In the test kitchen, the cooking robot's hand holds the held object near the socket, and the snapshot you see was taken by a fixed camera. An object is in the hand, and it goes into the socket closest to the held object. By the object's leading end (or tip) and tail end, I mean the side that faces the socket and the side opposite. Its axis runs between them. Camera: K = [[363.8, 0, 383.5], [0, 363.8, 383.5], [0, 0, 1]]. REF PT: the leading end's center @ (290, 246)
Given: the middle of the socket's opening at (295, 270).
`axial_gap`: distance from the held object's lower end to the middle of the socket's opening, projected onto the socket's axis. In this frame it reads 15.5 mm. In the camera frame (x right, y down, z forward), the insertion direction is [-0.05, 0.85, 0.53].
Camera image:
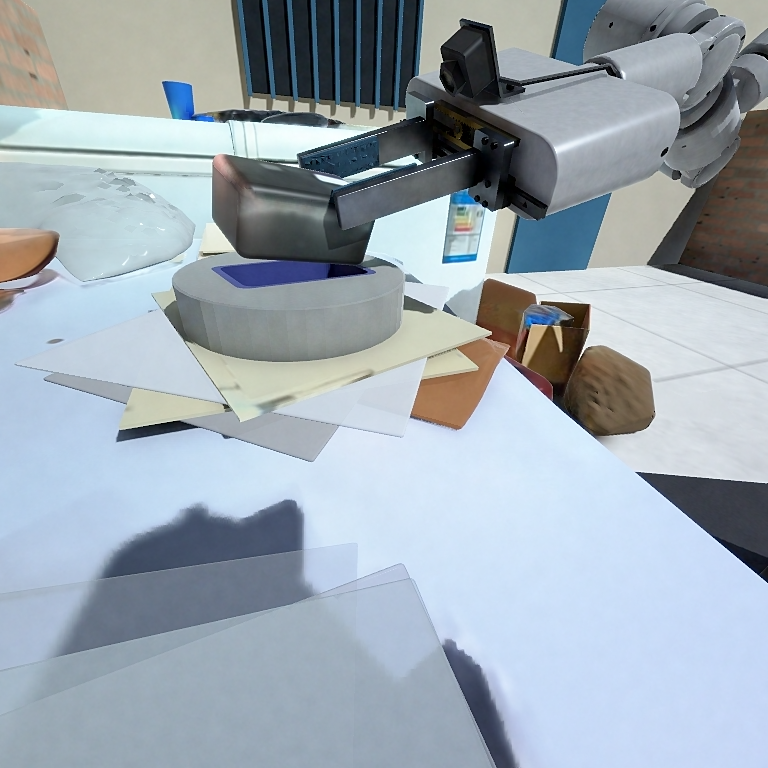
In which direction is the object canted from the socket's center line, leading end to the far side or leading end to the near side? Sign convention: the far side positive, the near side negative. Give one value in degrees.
13
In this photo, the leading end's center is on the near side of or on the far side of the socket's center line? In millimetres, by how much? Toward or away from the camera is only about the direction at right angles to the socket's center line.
Unclear from this view: somewhere between 12.0 mm to the near side and 1.0 mm to the near side. A closer look or another angle would help.
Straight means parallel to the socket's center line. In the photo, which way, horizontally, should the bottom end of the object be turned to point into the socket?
Right
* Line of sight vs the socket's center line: 75°
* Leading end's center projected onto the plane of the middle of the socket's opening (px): (292, 271)
